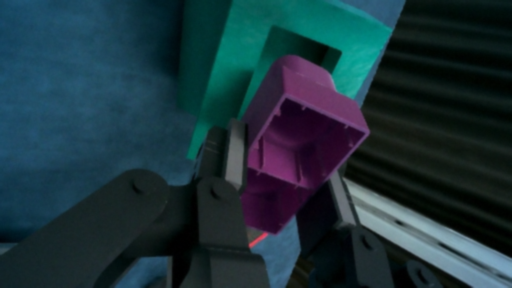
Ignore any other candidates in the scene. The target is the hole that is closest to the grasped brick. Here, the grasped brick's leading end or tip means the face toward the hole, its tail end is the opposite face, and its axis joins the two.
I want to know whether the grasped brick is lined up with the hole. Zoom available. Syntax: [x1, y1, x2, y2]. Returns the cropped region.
[120, 0, 390, 270]
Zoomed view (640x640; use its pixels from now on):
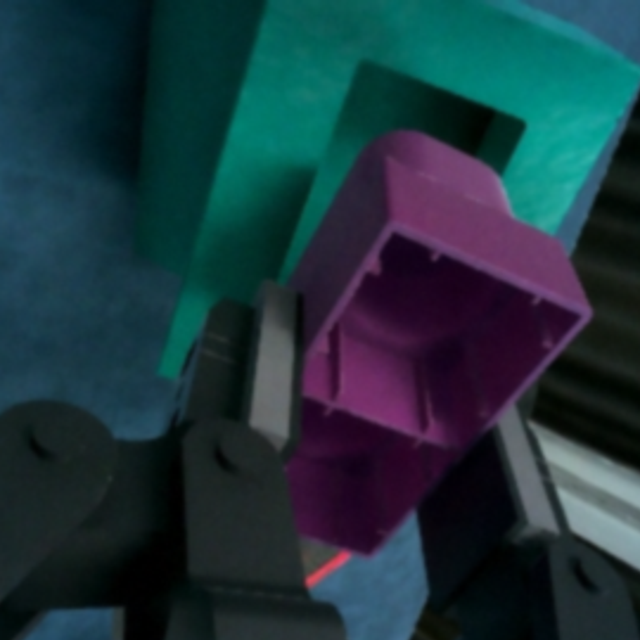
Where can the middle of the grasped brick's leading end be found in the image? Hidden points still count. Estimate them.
(369, 279)
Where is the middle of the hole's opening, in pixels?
(379, 243)
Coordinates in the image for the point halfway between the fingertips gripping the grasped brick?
(360, 390)
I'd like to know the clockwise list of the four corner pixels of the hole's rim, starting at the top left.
(360, 56), (529, 122), (394, 390), (253, 346)
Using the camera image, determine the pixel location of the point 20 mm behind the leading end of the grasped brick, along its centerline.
(373, 346)
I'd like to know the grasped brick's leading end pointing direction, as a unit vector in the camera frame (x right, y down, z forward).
[0.02, -0.63, 0.78]
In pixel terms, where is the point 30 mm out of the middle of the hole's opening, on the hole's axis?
(387, 318)
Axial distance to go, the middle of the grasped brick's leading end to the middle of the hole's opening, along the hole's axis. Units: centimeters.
1.14 cm
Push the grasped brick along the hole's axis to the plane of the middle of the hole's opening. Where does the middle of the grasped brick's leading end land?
(367, 253)
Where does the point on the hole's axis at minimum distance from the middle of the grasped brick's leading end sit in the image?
(381, 269)
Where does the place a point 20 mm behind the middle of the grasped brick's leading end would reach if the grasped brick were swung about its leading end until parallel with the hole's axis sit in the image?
(374, 334)
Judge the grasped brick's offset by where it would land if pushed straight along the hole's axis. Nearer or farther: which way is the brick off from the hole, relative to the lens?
Farther
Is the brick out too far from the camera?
Yes
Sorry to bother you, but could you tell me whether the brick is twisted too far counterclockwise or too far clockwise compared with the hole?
Clockwise
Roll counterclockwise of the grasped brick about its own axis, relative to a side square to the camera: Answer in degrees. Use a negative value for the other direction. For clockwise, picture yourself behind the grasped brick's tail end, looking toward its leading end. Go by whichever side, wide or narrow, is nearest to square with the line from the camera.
-31
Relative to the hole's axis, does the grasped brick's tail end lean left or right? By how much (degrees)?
1° left
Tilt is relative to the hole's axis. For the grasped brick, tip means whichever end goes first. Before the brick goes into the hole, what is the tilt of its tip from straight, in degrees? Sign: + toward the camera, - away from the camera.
+7°
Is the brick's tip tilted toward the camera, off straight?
Yes.
